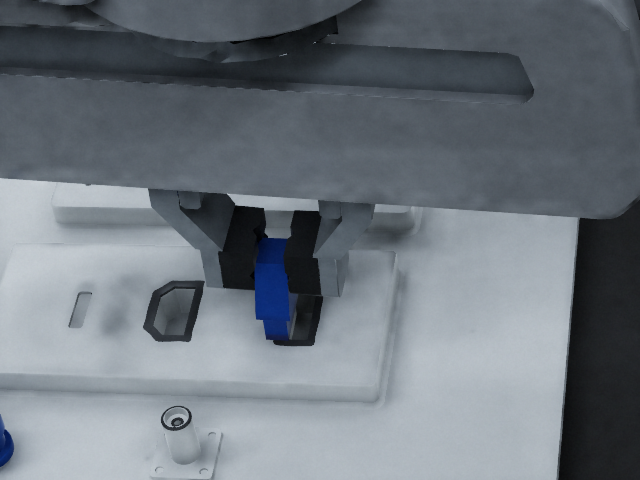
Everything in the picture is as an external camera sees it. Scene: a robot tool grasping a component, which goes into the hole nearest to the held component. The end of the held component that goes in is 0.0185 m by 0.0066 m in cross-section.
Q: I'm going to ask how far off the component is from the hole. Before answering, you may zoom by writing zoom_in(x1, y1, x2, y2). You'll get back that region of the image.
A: zoom_in(220, 200, 380, 360)
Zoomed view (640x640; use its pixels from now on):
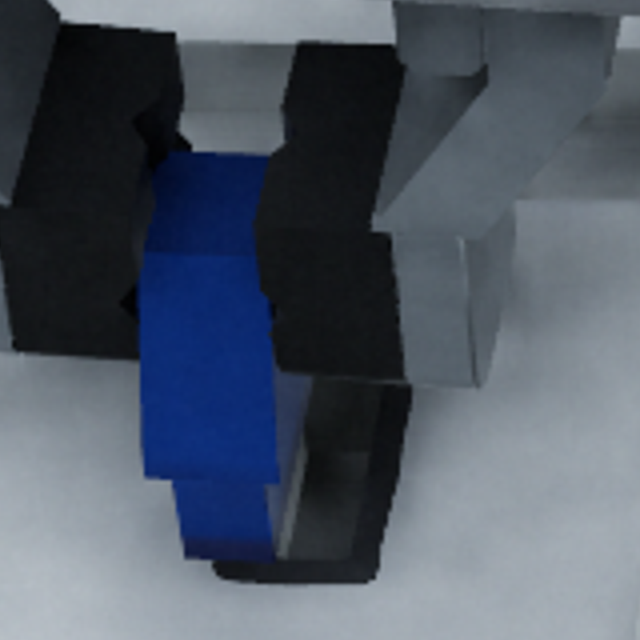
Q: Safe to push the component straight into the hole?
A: Not yet. Tilt the component's rear end 2 degrees to the left, pivoting on its leading end. Shift the component 4.9 mm to the right and 0.7 mm away from the viewer. Then guide it straight in.
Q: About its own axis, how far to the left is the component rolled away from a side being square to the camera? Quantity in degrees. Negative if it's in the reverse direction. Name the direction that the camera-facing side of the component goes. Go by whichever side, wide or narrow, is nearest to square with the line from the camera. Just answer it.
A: 15
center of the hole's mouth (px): (318, 454)
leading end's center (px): (250, 463)
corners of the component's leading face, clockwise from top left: (224, 365), (315, 369), (276, 563), (183, 558)
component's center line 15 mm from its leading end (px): (228, 317)
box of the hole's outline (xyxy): [245, 351, 391, 561]
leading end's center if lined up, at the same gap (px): (316, 442)
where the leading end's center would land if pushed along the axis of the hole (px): (252, 475)
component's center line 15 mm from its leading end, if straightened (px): (220, 320)
